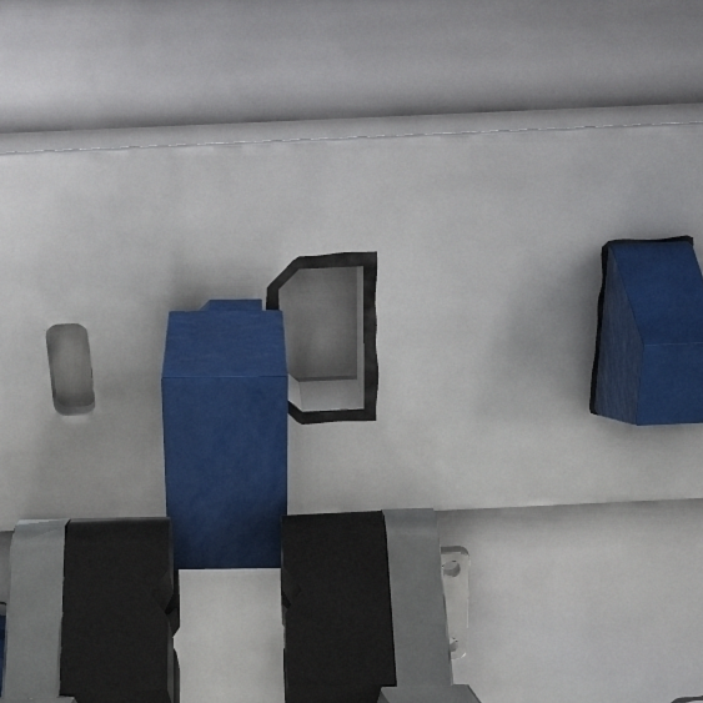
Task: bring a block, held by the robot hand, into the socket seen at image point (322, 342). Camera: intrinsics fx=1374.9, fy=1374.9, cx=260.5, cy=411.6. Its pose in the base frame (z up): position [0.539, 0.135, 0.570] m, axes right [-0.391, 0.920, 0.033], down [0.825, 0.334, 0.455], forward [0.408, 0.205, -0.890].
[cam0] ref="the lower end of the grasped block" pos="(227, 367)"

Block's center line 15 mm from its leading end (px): (226, 429)
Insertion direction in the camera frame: [-0.03, -0.46, 0.89]
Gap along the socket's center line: 7.5 mm
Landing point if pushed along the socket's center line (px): (227, 340)
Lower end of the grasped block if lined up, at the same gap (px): (326, 370)
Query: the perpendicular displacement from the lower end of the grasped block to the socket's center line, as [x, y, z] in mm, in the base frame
[-3.9, 10.2, 0.0]
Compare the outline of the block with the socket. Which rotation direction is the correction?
Counterclockwise
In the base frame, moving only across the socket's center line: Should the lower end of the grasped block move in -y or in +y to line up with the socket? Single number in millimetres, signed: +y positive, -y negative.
10.2
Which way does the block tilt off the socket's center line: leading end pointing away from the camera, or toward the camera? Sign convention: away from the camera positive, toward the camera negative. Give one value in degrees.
1
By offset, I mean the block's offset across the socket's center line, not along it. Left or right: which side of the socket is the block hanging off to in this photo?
left
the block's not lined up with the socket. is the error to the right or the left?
to the left
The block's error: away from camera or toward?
Toward the camera.
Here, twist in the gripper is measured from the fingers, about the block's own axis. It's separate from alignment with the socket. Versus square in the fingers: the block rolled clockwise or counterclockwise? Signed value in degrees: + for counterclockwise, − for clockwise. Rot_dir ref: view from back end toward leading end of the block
-1
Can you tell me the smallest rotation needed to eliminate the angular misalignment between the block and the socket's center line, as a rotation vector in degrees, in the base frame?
[-1, 1, 0]
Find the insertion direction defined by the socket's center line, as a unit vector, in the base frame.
[0.00, 0.00, -1.00]
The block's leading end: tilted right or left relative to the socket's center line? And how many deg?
1 deg right
